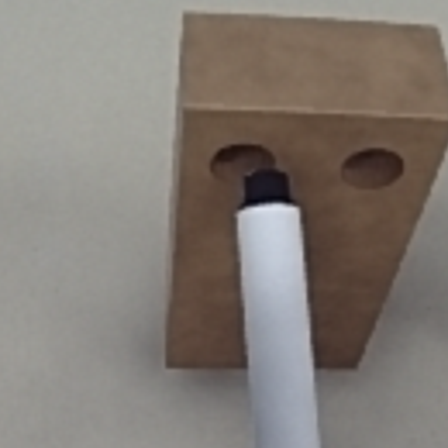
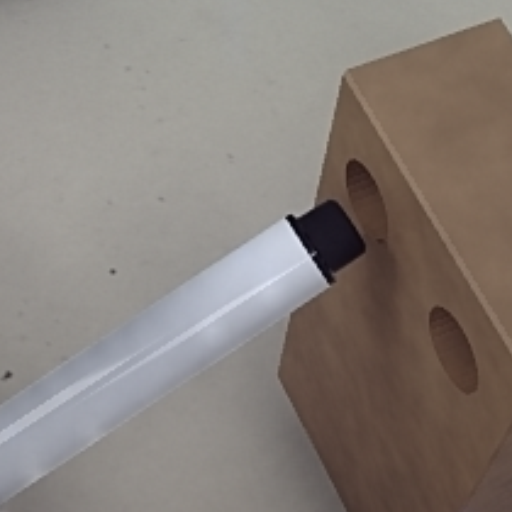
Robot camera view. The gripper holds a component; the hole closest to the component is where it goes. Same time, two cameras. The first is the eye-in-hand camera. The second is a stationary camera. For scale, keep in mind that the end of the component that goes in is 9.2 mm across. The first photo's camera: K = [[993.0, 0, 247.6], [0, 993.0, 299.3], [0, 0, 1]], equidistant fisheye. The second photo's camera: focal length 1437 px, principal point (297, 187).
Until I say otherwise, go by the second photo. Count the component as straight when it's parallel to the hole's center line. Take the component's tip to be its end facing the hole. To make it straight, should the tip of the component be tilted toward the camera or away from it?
The tip should be tilted 17.9° away from the camera.
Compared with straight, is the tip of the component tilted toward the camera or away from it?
The tip is tilted 17.9° toward the camera.
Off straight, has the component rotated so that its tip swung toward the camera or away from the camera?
Toward the camera
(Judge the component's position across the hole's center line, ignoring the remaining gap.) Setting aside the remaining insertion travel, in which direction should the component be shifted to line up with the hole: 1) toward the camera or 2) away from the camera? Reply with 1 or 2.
2
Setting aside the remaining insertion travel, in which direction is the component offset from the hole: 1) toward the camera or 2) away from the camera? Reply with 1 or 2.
1
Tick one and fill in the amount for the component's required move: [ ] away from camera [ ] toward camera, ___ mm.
Away from camera, 3.5 mm
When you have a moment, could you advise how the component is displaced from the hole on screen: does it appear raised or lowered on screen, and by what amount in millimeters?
Lowered, 1.7 mm
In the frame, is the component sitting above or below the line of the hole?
Below
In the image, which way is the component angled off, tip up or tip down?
Tip up
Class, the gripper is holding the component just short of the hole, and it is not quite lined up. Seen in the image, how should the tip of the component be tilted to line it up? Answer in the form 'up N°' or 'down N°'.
down 12.7°
